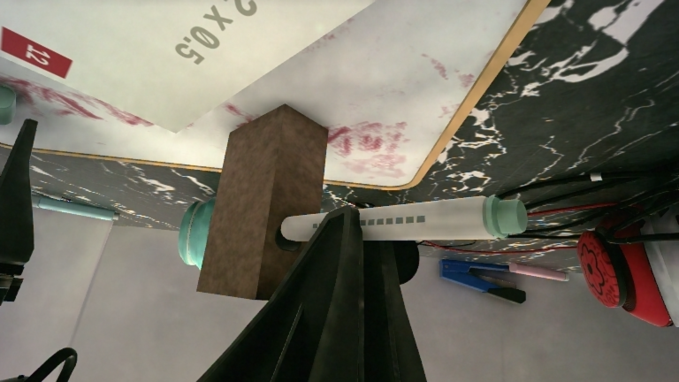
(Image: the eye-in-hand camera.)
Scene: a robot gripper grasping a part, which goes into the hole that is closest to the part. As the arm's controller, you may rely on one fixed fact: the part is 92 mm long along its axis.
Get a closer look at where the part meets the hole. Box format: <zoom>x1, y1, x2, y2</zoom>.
<zoom>240, 180, 340, 280</zoom>
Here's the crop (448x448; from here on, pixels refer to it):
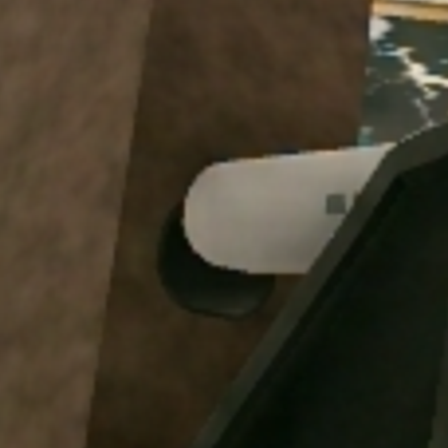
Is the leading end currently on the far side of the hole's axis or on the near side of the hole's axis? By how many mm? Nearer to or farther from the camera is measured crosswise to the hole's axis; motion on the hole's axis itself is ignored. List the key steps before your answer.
Leading end at [234, 218], hole at [219, 257]
Gap along the axis ≈ 5.8 mm
Pushed straight in, it lands at [197, 222]
Its miss has a component of 19.6 px to the near side
Scale that way ≈ 7.69 px/mm
Offset = 19.6 / 7.69 = 2.5 mm
=> Near side, 2.5 mm
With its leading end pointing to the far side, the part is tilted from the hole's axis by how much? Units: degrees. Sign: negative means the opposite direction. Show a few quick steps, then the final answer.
If it were straight, the part would be seen about 40° from end-on
It's seen about 35° from end-on
Its rear end leans 40 - 35 = 5° to the near side, so its leading end points to the far side
=> 5
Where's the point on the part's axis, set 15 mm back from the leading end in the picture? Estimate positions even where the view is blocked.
[329, 213]
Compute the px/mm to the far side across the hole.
7.6
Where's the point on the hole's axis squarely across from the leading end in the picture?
[256, 255]
